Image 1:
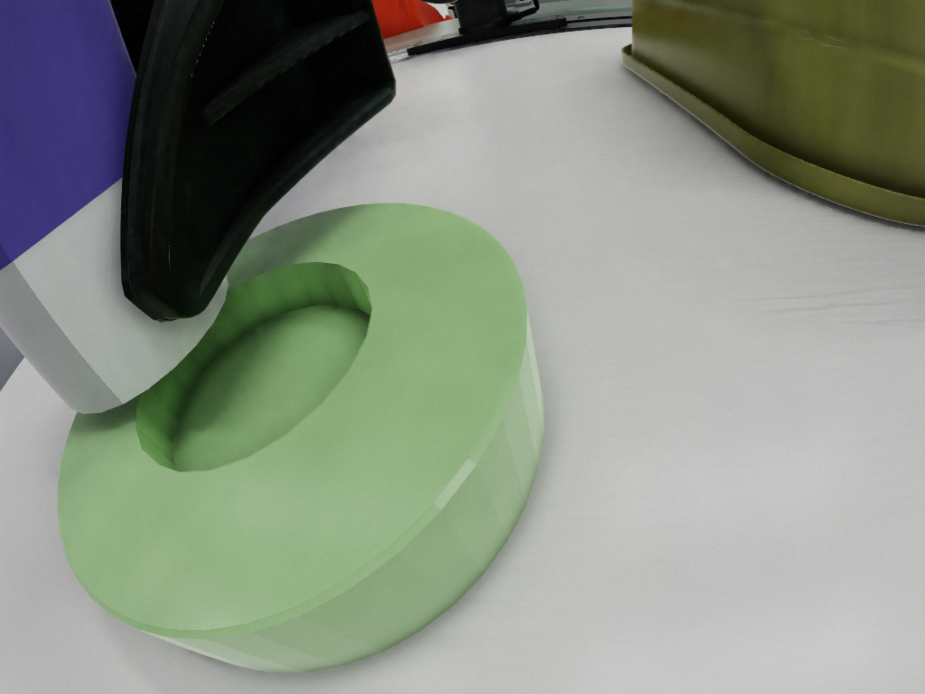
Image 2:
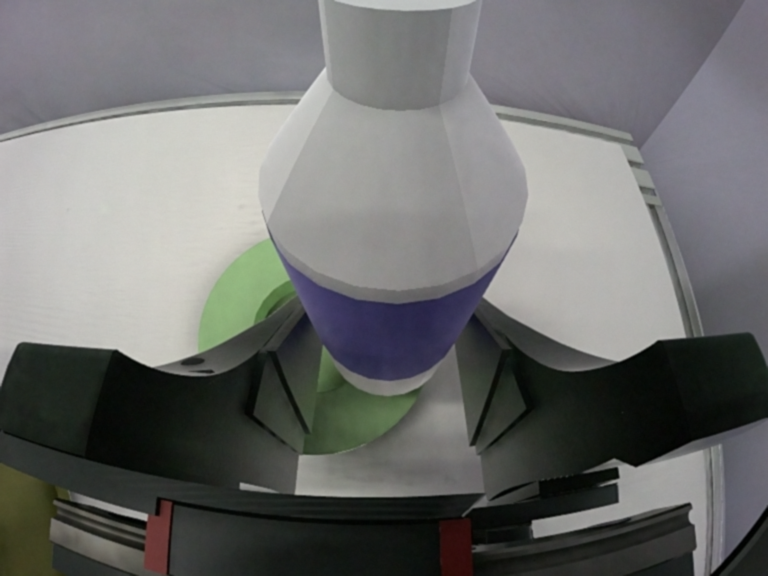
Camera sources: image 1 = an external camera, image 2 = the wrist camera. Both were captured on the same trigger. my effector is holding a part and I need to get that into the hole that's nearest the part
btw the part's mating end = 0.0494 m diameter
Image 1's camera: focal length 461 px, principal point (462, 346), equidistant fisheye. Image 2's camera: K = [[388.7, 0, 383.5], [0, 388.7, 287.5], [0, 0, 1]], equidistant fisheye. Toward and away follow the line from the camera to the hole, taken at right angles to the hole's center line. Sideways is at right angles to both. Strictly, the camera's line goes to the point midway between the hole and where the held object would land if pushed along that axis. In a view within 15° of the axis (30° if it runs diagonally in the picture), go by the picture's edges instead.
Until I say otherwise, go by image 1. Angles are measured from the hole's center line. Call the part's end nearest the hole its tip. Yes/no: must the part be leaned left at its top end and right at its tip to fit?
yes
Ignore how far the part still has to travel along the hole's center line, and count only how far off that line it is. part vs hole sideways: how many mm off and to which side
15 mm, left
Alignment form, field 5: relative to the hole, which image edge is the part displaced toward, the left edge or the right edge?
Left edge
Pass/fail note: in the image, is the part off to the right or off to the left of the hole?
Off to the left
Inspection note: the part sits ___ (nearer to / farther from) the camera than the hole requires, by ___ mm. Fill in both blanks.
Farther from, 29 mm
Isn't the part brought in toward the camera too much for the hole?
No
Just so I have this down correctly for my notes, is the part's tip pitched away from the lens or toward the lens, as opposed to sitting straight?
Away
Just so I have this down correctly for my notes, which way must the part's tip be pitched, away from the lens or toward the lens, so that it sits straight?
Toward
